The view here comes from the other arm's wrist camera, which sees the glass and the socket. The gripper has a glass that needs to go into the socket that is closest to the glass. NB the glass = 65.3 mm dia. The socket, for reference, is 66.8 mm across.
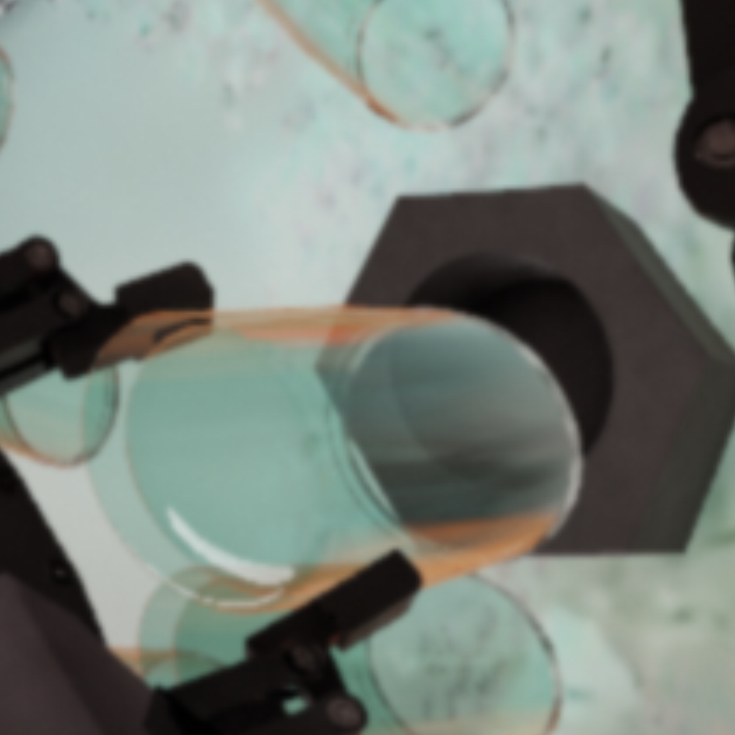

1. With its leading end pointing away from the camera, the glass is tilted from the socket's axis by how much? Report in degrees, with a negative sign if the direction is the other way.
5.9
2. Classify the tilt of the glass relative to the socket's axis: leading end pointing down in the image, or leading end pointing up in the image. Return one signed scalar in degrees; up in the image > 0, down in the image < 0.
9.4
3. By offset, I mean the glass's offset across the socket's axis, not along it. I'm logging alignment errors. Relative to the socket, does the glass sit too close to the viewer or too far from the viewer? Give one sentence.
It sits too close to the viewer.
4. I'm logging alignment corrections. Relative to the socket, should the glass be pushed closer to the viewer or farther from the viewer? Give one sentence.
It should be pushed farther from the viewer.
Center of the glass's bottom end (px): [457, 436]
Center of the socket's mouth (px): [496, 368]
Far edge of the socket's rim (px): [392, 336]
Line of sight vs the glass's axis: 25.2°
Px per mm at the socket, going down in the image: 3.5
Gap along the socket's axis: 25 mm
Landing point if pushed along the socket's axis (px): [502, 447]
